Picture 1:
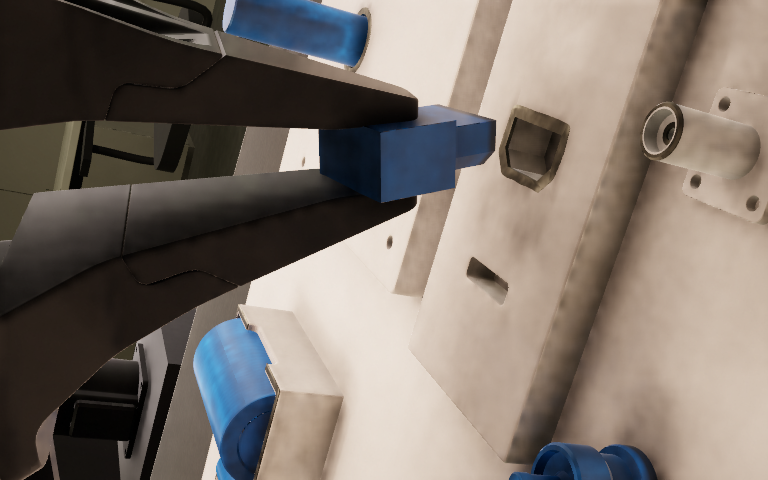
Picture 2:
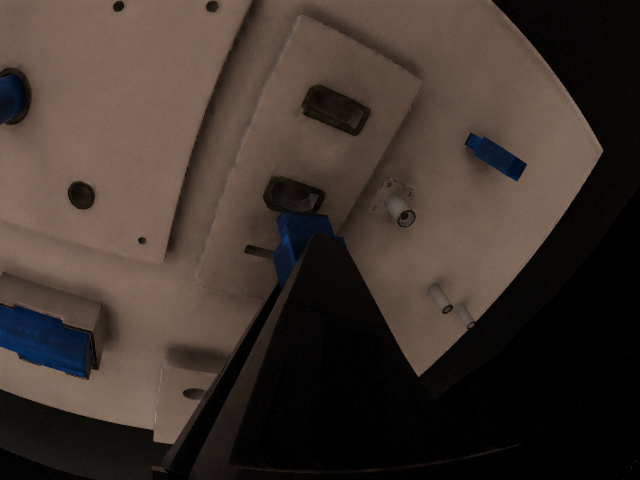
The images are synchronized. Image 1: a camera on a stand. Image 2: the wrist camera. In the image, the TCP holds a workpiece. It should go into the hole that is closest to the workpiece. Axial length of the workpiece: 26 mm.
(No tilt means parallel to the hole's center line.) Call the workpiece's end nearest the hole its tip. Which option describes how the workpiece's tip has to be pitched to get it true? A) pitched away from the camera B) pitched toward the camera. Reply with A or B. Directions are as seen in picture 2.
A
